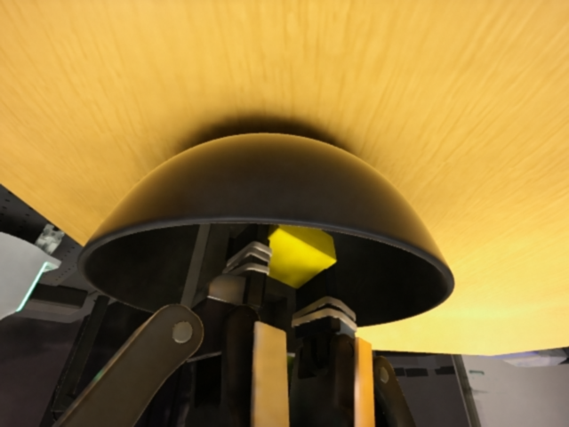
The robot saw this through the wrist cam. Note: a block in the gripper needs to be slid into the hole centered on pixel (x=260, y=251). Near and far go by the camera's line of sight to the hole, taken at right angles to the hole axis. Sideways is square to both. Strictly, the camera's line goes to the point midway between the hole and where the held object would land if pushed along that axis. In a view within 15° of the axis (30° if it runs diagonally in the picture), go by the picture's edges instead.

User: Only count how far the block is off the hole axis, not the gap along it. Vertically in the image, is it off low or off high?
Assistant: Low
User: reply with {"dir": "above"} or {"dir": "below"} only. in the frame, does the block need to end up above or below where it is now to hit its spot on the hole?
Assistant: {"dir": "above"}
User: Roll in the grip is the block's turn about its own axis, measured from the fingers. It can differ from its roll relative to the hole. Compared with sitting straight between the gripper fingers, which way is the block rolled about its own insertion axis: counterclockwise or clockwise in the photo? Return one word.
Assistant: clockwise
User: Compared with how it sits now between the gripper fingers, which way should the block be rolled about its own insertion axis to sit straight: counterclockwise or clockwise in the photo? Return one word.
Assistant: counterclockwise
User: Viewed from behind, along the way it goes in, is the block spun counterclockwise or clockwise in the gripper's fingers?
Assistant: clockwise
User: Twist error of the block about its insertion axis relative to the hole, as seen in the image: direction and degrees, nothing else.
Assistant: clockwise 7°
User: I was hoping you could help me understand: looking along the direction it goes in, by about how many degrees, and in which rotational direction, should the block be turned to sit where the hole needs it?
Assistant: 7° counterclockwise
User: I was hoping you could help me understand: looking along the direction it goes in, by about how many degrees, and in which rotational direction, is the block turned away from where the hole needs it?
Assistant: 7° clockwise
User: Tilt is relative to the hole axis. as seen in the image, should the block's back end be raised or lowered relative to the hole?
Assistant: it should be lowered.
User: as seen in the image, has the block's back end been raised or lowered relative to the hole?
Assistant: it's been raised.
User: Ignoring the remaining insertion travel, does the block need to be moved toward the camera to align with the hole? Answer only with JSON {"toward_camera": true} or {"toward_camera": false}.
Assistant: {"toward_camera": false}
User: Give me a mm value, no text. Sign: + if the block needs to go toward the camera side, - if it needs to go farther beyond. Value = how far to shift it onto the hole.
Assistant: -8.3
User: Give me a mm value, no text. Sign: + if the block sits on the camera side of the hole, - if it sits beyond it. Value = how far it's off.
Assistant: 8.3
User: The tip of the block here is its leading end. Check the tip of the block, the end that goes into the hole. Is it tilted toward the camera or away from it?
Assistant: Toward the camera
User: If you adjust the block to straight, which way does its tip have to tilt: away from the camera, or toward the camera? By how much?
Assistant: Away from the camera, 15 degrees
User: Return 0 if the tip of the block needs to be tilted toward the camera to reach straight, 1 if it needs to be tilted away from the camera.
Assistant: 1
